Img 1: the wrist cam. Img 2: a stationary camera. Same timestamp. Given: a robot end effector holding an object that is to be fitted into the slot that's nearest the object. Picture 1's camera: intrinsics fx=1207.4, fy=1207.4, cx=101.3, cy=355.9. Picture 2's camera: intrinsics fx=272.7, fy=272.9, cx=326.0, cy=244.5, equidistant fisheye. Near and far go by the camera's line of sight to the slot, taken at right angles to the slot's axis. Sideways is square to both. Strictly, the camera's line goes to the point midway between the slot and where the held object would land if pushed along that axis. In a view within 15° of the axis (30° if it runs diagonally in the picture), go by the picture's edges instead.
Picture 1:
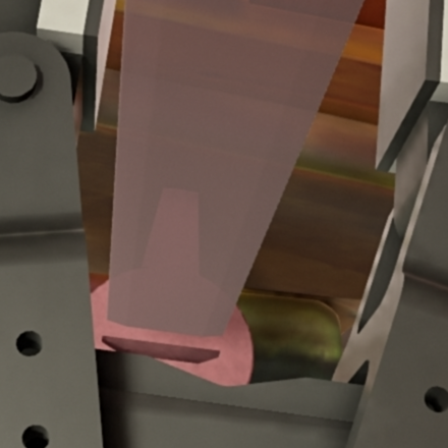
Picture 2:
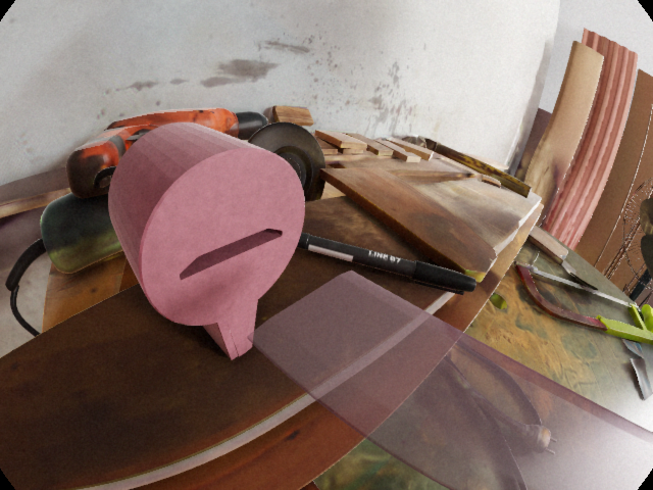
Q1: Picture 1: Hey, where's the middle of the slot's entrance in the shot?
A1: x=160, y=351

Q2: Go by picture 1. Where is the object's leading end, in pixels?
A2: x=164, y=328

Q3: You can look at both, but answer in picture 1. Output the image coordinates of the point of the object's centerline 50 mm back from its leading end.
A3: x=176, y=277

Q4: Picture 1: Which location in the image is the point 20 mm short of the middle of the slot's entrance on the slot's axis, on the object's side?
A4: x=163, y=329

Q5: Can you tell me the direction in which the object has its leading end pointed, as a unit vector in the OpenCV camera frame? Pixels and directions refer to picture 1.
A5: [-0.01, 0.24, 0.97]

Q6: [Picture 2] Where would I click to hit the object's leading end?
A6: x=307, y=298

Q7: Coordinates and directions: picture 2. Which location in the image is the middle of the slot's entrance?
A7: x=235, y=248

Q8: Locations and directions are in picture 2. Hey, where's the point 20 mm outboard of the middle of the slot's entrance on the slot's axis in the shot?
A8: x=279, y=285

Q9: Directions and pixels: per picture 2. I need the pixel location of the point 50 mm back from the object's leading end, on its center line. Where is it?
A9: x=501, y=417

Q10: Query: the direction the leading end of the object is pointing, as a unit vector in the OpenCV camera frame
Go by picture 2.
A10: [-0.75, -0.40, 0.53]

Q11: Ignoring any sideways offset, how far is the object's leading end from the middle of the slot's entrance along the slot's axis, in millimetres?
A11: 29.7 mm

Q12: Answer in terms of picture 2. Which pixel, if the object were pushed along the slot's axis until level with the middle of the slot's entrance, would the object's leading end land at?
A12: x=235, y=239

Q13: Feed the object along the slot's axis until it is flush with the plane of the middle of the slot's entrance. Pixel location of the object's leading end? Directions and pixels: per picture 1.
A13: x=159, y=361

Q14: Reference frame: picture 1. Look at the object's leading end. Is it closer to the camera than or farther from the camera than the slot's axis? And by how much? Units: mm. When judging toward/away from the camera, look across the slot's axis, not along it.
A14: closer, 3.4 mm

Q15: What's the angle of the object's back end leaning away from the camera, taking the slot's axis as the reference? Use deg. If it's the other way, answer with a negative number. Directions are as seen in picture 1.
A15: -5

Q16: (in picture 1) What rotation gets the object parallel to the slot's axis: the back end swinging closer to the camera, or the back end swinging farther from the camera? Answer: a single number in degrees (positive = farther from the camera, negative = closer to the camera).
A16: 5

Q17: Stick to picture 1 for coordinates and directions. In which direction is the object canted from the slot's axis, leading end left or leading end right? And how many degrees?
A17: left, 1°
